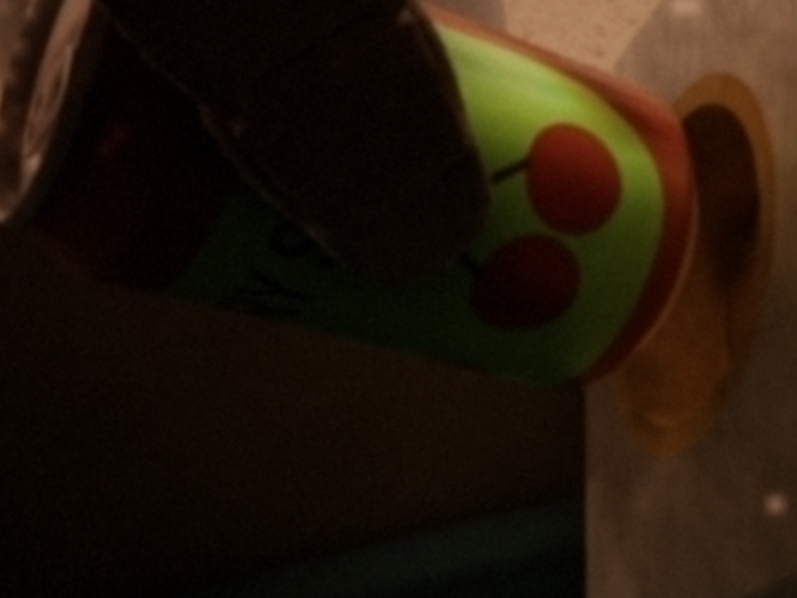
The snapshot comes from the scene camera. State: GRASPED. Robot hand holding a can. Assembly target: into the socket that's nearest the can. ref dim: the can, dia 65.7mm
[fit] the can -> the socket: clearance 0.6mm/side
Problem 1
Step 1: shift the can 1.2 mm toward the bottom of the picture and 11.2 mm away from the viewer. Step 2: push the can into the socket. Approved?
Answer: No. That move goes the wrong way. Tilt the can's back end 6° toward the bottom of the picture and 12° away from the viewer, pivoting on its leading end. Shift the can 1.2 mm toward the bottom of the picture and 11.2 mm toward the viewer. Then slide it straight in.

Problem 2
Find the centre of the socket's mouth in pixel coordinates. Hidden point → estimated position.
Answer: (683, 263)

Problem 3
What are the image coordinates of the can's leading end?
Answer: (626, 248)

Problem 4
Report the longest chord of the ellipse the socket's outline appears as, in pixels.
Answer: 326 px

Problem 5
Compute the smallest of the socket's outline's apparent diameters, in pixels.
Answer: 128 px

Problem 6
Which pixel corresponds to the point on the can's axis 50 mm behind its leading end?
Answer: (419, 183)

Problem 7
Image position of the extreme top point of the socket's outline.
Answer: (711, 103)

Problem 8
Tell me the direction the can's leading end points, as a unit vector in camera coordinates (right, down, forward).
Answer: [0.81, 0.24, 0.54]

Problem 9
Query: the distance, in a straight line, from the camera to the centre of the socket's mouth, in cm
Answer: 30.6 cm

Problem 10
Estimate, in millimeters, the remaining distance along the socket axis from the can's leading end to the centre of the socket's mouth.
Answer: 8.5 mm

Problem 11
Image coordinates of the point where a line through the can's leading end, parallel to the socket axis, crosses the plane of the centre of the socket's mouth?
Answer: (663, 254)

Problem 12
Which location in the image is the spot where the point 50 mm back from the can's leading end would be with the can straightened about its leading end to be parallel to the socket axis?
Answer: (396, 207)

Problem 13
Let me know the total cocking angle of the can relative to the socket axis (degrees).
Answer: 14°
